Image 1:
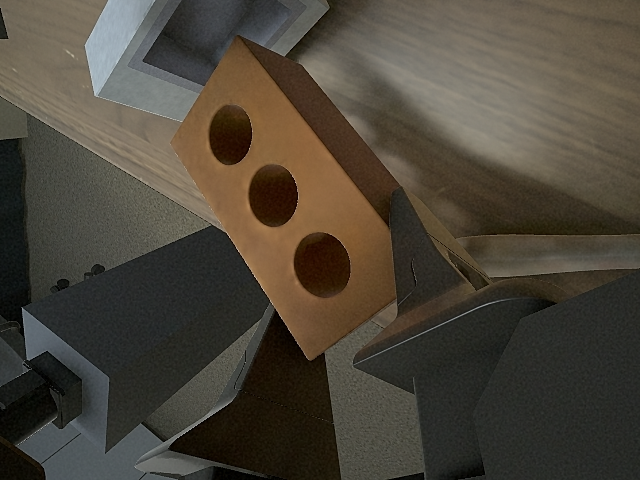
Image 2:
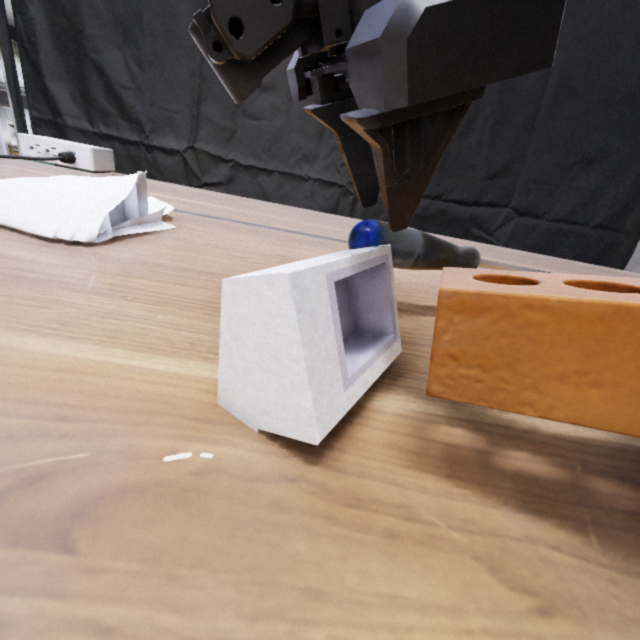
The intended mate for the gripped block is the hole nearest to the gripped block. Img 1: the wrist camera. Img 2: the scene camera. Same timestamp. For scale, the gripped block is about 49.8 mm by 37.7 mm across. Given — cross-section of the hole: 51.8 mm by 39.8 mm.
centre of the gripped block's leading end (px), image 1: (236, 102)
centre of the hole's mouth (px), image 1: (218, 36)
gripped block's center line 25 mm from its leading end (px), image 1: (270, 148)
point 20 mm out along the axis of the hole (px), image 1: (230, 73)
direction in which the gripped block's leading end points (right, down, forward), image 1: [-0.56, -0.79, 0.25]
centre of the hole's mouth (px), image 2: (369, 313)
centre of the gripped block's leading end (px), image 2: (435, 322)
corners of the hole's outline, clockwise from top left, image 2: (334, 281), (385, 262), (393, 336), (348, 378)
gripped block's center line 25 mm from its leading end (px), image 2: (507, 331)
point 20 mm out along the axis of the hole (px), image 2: (412, 313)
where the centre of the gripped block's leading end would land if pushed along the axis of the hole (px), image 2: (366, 322)
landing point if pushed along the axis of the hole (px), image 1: (217, 46)
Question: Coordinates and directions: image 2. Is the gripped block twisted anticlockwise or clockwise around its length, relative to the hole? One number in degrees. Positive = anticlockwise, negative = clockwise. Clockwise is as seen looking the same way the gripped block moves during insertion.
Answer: -1
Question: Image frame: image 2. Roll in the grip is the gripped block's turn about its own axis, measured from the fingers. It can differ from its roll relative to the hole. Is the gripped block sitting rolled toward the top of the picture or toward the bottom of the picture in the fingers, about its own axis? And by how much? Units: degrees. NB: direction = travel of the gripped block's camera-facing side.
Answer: 5 degrees up
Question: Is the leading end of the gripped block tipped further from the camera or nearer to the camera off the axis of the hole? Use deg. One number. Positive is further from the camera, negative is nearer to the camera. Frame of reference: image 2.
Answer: -13
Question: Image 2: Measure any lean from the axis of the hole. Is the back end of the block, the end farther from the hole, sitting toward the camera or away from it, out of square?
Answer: Away from it
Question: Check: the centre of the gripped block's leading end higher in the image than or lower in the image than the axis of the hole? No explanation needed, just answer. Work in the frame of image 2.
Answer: lower
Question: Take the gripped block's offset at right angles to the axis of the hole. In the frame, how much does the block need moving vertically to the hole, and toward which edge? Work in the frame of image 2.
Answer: 3.9 mm, toward the top edge
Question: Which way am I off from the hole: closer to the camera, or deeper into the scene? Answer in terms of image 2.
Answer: Closer to the camera.
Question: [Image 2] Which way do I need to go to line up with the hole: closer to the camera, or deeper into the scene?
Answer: Deeper into the scene.
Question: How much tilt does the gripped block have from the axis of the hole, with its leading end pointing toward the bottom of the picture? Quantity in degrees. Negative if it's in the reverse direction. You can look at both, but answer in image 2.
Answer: -7
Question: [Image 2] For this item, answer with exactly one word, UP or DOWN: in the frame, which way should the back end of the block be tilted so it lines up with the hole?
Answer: UP
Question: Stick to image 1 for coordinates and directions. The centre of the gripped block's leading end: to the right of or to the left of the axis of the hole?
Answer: left
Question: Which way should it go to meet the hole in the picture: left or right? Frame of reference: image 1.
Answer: Right
